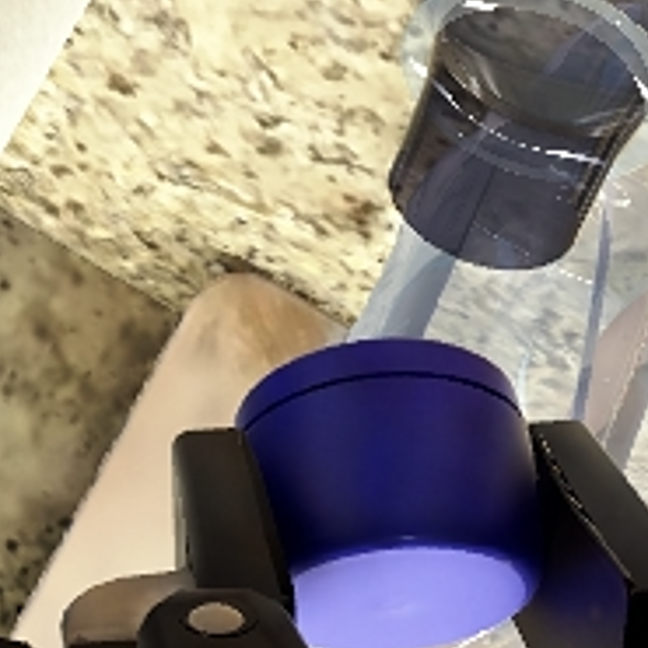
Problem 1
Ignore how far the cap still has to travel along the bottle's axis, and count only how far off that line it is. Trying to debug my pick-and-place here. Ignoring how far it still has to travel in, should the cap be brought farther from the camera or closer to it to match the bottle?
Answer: Farther

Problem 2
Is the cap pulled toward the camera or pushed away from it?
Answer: pulled

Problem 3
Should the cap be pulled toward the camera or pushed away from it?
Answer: pushed

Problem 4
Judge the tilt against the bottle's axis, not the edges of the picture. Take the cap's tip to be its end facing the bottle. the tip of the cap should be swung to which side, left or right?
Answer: right

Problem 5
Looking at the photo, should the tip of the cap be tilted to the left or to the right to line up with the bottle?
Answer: To the right.

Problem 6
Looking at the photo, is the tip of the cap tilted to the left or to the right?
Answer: To the left.

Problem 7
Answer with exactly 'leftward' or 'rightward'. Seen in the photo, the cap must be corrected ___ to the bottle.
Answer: rightward

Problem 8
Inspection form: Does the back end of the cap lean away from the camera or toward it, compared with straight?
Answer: The back end leans 7° toward the camera.

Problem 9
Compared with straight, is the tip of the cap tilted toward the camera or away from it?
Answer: The tip is tilted 7° away from the camera.

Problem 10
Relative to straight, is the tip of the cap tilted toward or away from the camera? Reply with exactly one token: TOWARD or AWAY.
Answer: AWAY
